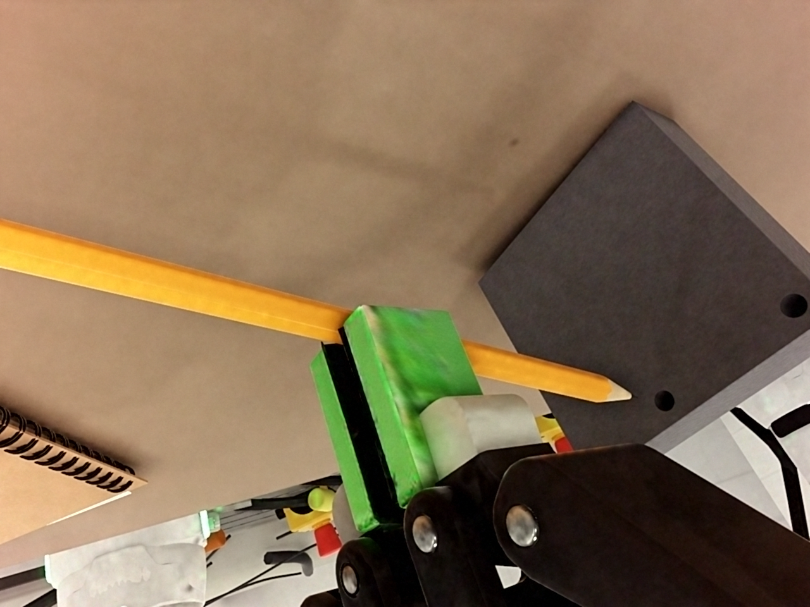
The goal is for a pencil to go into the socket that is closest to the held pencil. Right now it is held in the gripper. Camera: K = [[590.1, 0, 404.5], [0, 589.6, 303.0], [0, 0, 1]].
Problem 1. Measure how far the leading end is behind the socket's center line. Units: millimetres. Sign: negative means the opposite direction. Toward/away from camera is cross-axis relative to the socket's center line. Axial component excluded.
+3.6

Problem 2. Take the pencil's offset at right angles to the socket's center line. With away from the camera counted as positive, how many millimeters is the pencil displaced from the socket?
3.6 mm

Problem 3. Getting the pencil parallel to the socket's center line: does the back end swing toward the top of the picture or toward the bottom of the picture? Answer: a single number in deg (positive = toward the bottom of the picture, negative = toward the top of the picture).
+11

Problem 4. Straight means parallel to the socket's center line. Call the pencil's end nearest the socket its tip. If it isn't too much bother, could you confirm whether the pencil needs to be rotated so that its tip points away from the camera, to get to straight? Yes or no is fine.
Yes
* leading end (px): (637, 398)
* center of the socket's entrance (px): (664, 400)
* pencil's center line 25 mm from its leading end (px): (576, 383)
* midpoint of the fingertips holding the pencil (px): (377, 331)
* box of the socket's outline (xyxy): [654, 390, 674, 411]
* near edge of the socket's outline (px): (674, 400)
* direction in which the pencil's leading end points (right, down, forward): [0.84, 0.24, 0.49]
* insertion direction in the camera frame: [0.79, 0.06, 0.61]
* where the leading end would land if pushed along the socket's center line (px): (651, 397)
